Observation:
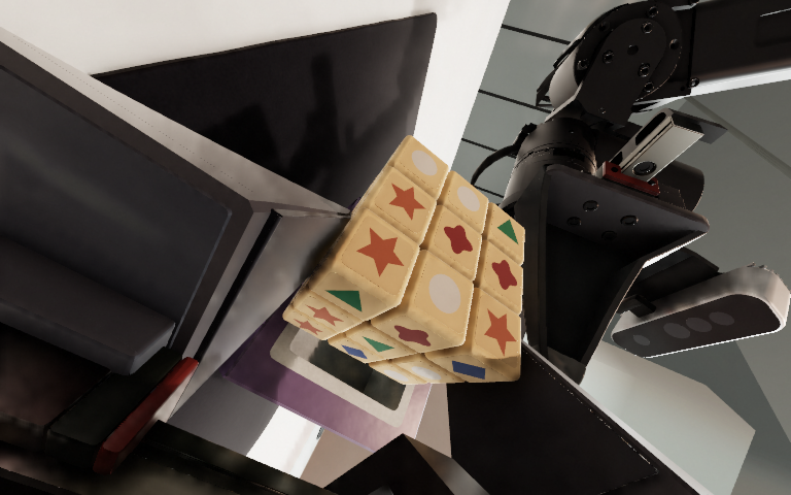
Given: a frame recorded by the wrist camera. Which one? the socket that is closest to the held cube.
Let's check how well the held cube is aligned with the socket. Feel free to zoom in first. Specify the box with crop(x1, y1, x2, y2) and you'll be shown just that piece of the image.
crop(190, 60, 600, 470)
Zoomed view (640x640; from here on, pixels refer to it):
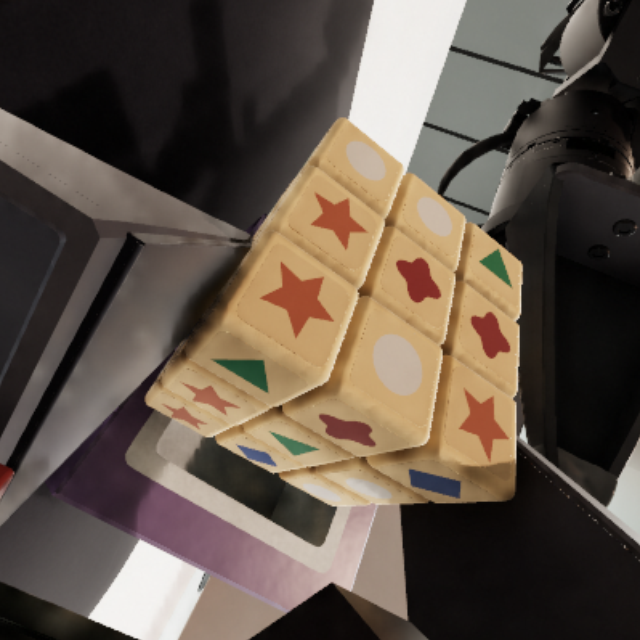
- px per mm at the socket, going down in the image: 3.3
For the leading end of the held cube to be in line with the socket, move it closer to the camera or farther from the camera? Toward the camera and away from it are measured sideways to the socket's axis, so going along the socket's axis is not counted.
farther
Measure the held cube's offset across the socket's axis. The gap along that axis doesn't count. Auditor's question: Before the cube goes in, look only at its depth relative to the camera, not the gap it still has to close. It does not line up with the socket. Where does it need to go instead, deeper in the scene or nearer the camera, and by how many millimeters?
Deeper in the scene, 4.8 mm
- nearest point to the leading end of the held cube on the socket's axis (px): (305, 406)
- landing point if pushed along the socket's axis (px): (272, 368)
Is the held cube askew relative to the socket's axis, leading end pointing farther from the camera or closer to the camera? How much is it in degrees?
farther, 4°
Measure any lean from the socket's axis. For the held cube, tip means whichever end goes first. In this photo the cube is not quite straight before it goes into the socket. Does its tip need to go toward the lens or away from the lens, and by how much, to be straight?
Toward the lens, 4°
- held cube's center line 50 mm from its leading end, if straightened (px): (412, 332)
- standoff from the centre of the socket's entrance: 8.0 mm
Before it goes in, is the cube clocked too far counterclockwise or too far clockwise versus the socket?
counterclockwise
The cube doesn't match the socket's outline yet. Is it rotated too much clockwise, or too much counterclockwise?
It's rotated too much counterclockwise.
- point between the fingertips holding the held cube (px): (333, 310)
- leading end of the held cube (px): (285, 365)
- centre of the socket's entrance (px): (291, 407)
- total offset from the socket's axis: 13.6 mm
